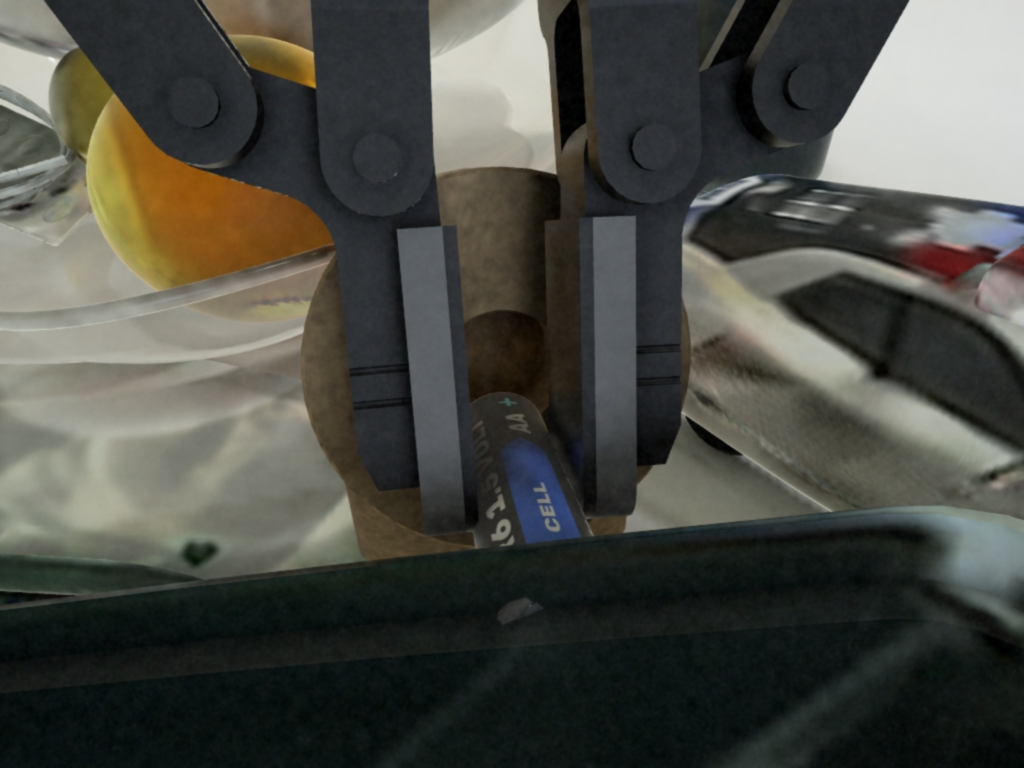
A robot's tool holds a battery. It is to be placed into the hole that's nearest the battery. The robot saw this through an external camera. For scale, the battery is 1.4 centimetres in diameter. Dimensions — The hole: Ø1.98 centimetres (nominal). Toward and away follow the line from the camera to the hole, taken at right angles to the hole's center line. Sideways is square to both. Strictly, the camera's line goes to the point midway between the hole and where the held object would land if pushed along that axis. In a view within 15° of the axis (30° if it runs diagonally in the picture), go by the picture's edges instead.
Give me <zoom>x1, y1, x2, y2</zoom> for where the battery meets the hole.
<zoom>320, 210, 710, 600</zoom>
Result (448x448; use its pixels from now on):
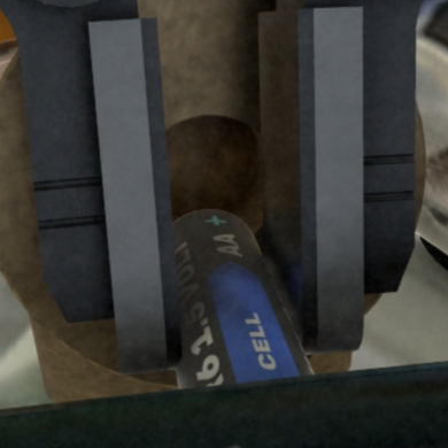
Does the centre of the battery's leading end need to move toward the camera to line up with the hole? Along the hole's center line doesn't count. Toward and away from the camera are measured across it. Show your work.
Leading end at [205, 251], hole at [209, 184]
Gap along the axis ≈ 5.5 mm
Pushed straight in, it lands at [201, 239]
Its miss has a component of 47.8 px away from the camera
Scale that way ≈ 6.74 px/mm
Offset = 47.8 / 6.74 = 7.1 mm
Answer: yes
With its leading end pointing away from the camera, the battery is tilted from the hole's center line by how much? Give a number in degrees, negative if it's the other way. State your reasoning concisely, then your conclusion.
Leading end at [205, 251]
30 mm back along its center line: [241, 371]
If it were straight, that would be at [237, 340]
The difference has a component of 30.7 px away from the camera
At about 8.54 px/mm, that's 30.7 / 8.54 = 3.6 mm
Its rear end leans asin(3.6 / 30) = 7° that way, so its leading end points toward the camera
Answer: -7
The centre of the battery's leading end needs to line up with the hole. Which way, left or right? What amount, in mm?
right, 4.1 mm
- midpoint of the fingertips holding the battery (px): [226, 277]
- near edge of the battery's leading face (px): [186, 208]
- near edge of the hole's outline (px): [182, 120]
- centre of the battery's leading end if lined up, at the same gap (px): [214, 194]
